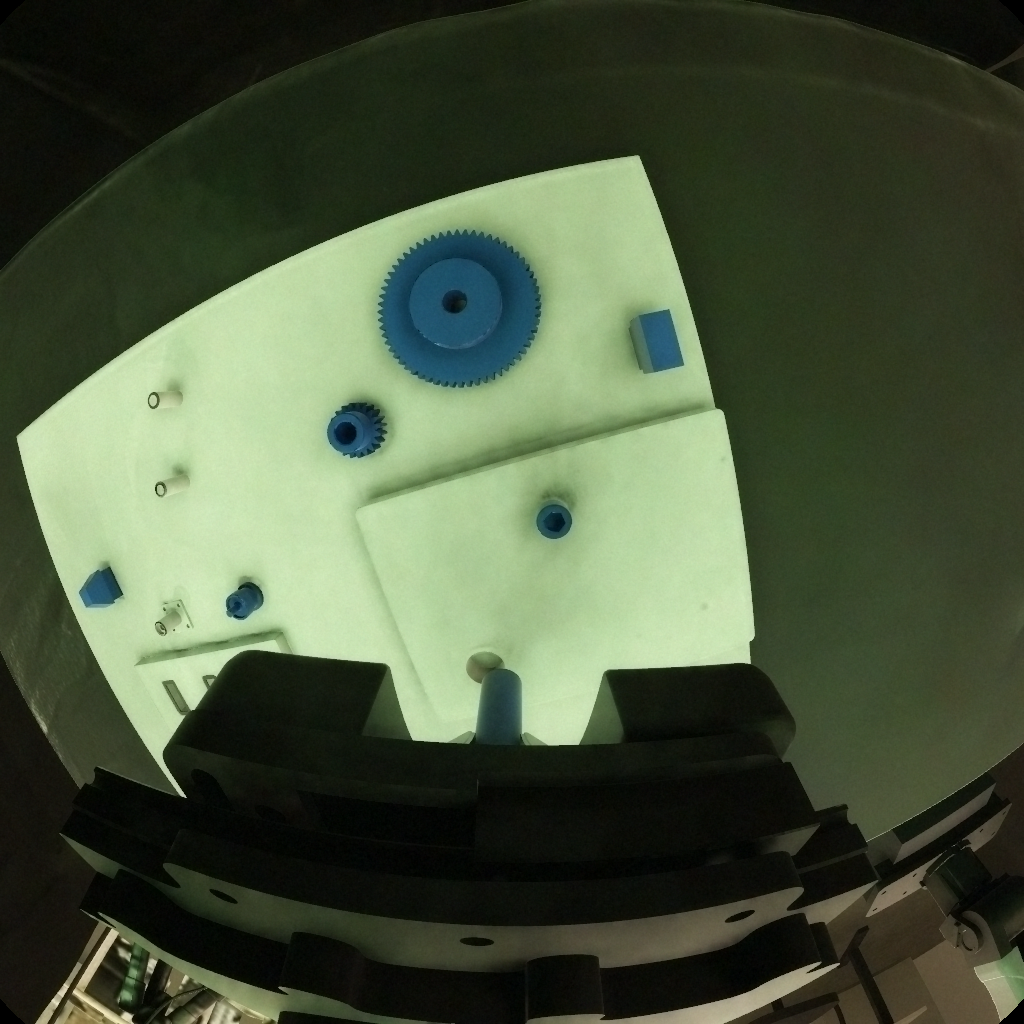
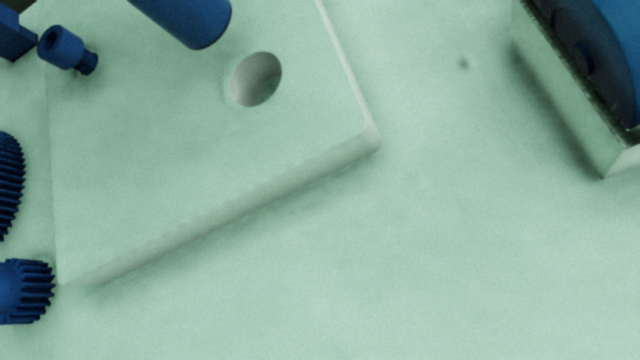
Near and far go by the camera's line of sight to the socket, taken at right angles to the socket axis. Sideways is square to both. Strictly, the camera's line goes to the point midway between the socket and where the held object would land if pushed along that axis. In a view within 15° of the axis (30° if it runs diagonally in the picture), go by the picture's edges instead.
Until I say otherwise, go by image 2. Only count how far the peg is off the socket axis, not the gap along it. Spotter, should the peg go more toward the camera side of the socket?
Yes

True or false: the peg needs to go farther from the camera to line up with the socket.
False

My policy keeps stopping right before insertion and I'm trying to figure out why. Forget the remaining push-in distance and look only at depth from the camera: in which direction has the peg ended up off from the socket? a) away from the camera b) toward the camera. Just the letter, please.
a

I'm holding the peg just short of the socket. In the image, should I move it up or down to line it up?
down
